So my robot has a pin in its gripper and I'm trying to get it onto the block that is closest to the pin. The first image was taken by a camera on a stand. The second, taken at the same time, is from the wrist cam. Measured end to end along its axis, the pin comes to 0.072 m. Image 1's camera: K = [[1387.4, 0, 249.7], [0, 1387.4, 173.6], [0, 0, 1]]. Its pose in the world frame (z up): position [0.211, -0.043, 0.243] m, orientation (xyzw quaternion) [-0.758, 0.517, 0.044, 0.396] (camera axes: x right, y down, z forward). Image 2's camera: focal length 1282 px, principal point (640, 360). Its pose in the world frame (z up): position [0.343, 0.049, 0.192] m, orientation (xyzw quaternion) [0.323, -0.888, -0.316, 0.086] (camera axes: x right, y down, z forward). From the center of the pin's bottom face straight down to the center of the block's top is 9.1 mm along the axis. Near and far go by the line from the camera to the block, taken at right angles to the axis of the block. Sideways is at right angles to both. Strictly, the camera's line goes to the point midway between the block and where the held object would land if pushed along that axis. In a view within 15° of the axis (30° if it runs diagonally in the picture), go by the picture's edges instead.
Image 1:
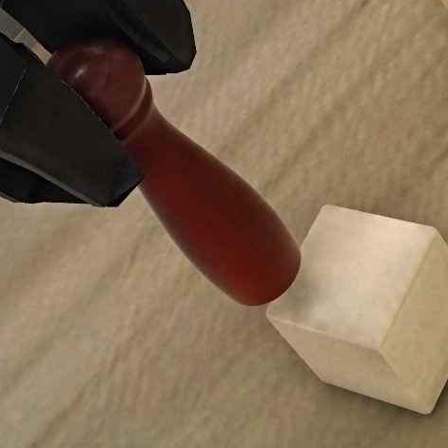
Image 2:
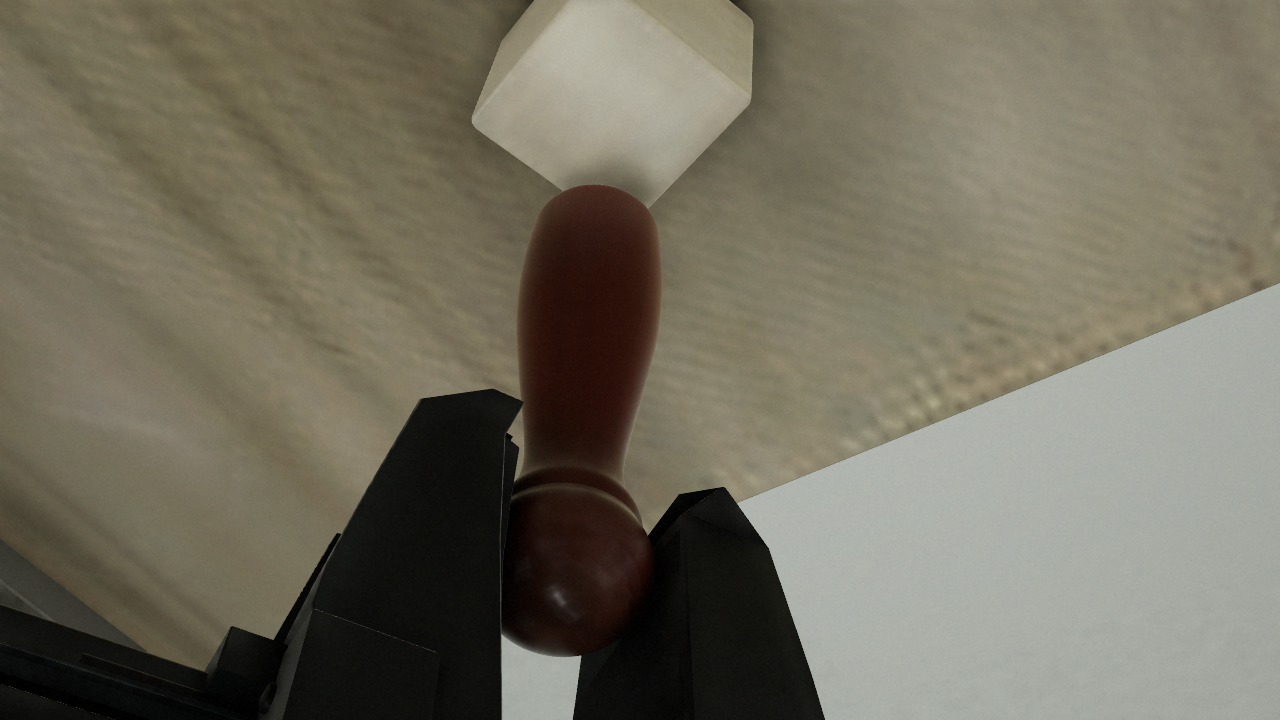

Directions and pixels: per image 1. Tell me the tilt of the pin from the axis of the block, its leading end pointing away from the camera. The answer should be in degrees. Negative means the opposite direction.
2
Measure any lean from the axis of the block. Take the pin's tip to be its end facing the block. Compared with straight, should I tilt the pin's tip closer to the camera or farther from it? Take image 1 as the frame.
Closer to the camera.
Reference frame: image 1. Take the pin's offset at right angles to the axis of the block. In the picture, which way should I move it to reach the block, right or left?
right
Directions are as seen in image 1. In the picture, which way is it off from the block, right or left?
left
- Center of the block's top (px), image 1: (347, 270)
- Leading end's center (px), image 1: (263, 269)
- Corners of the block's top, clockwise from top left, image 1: (322, 200), (436, 224), (374, 347), (261, 314)
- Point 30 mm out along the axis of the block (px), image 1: (279, 189)
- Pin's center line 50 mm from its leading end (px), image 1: (134, 131)
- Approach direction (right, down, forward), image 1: [0.48, 0.55, 0.68]
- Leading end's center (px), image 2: (596, 236)
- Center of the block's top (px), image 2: (608, 114)
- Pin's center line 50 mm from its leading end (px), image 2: (572, 478)
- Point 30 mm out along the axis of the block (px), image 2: (591, 229)
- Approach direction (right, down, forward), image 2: [0.05, -0.62, 0.79]
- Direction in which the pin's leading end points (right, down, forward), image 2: [0.03, -0.61, 0.79]
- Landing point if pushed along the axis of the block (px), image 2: (601, 203)
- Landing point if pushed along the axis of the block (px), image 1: (284, 291)
